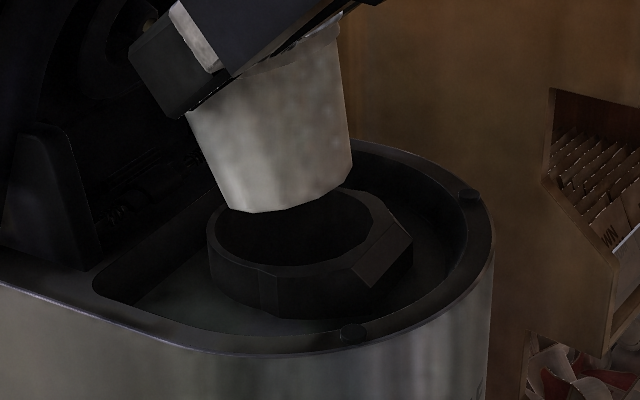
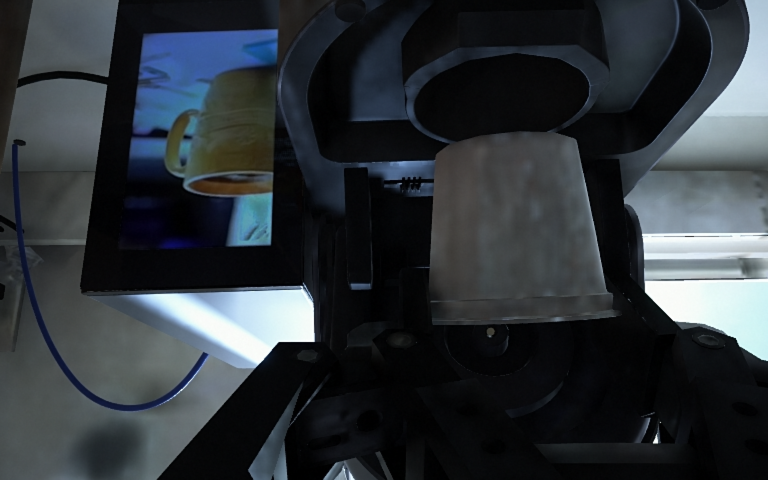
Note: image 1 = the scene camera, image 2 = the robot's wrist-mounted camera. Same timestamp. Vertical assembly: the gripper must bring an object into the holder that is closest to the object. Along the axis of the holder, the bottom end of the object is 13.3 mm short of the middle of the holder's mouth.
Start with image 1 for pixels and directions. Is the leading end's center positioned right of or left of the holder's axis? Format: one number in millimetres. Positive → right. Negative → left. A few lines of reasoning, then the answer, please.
Leading end at [288, 184], holder at [293, 224]
Gap along the axis ≈ 13.3 mm
Pushed straight in, it lands at [290, 224]
Its miss has a component of 3.2 px left
Scale that way ≈ 3.45 px/mm
Offset = 3.2 / 3.45 = 0.9 mm
Final answer: -0.9

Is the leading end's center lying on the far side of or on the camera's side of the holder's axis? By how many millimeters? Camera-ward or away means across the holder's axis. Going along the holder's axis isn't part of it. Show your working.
Image 1: leading end at [288, 184], holder at [293, 224]
Image 2: leading end at [505, 148], holder at [499, 103]
Let g be the gap along the axis, d the offset away from image 1's camera, and s the offset to the right in image 1
s ≈ -0.9 mm
In image 1 it looks 11.4 mm out along the axis: 0.85 g + 0.52 d = 11.4
In image 2 it looks 0.2 mm across the axis (right is positive): -0.94 d - 0.34 s = 0.2
Solving: g = 13.3 mm, d = 0.1 mm
Final answer: far side, 0.1 mm

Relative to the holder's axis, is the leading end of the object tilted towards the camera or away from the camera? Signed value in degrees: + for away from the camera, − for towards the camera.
-7
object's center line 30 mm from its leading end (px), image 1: [259, 84]
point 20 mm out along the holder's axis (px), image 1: [290, 162]
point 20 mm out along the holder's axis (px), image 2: [506, 170]
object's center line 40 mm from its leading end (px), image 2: [515, 301]
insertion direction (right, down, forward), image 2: [-0.03, -0.95, 0.32]
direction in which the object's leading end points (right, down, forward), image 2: [-0.05, -0.99, 0.09]
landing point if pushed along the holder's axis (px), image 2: [500, 104]
